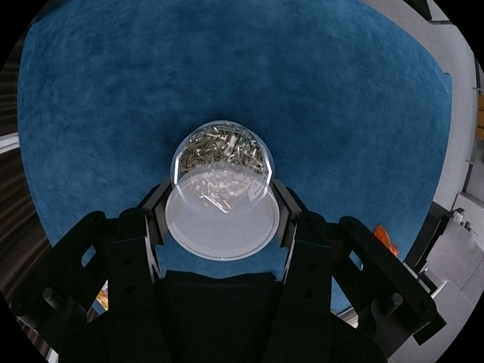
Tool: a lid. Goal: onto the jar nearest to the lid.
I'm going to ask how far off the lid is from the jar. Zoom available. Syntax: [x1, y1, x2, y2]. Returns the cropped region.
[80, 50, 330, 300]
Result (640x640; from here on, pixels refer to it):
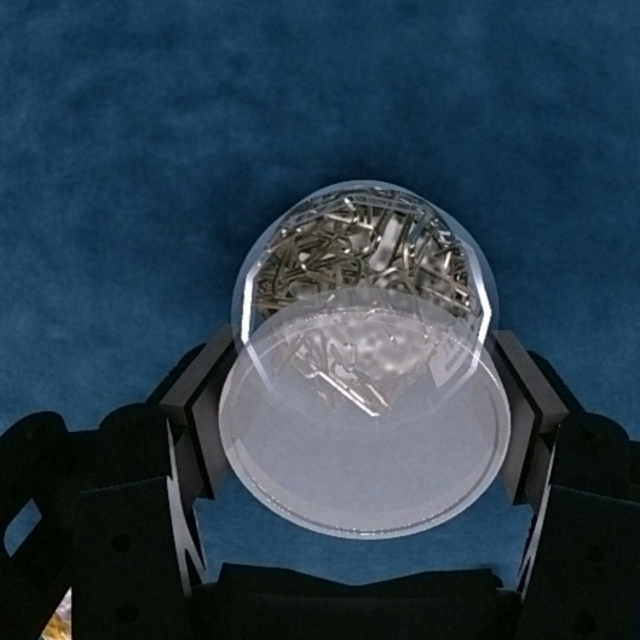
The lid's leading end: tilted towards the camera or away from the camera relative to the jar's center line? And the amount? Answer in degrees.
towards, 4 degrees
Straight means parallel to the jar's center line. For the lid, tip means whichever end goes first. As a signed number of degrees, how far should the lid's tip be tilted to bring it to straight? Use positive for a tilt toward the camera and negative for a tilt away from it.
-4°
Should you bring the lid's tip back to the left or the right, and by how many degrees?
The left, 4°
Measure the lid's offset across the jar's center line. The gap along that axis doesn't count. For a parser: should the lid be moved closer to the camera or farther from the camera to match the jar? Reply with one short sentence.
It should be moved closer to the camera.
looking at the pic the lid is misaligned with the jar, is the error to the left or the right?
to the left
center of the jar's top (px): (366, 324)
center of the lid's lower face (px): (364, 418)
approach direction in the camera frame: [-0.13, -0.36, 0.92]
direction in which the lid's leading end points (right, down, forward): [-0.06, -0.43, 0.90]
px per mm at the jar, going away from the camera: 4.7
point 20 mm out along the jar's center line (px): (369, 367)
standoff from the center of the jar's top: 4.4 mm
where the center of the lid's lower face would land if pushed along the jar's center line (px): (364, 408)
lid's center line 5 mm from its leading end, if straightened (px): (365, 431)
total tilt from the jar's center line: 6 degrees
